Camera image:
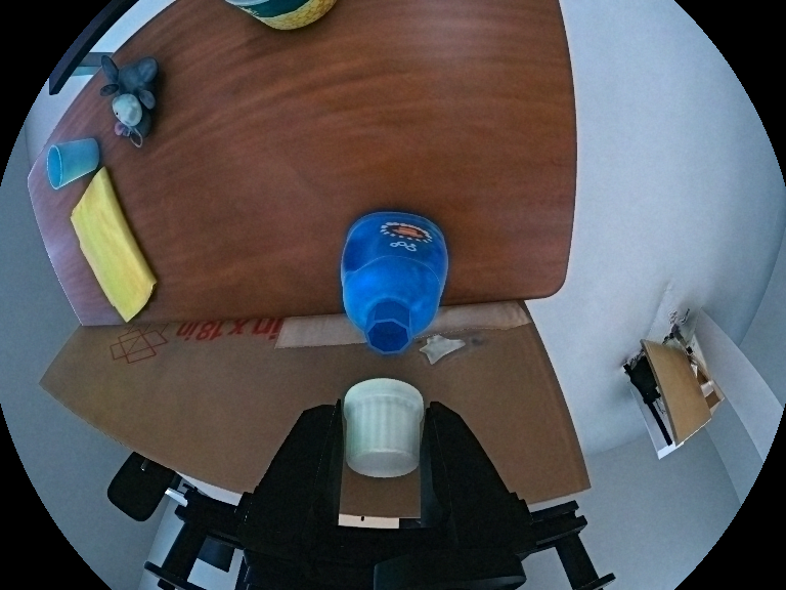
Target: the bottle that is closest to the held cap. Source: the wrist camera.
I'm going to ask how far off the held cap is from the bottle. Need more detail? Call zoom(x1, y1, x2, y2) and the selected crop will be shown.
zoom(270, 250, 520, 500)
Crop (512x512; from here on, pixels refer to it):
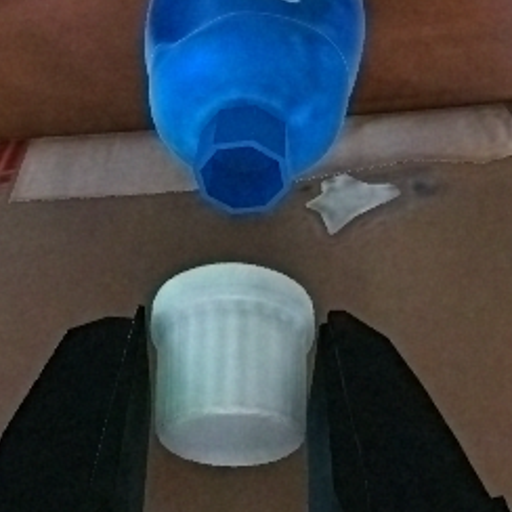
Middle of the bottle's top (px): x=242, y=178
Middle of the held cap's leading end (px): x=232, y=310
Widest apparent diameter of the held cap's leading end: 159 px
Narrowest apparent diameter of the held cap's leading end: 92 px
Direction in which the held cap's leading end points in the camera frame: [-0.01, -0.53, 0.85]
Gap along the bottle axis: 34 mm
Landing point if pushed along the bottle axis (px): x=246, y=176

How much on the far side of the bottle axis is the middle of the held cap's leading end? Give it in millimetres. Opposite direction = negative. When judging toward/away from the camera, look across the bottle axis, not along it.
-1

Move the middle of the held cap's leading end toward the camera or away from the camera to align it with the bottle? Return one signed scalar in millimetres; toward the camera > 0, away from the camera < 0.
-1

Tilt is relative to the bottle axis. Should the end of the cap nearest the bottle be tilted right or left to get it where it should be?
right

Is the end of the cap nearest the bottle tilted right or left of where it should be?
left
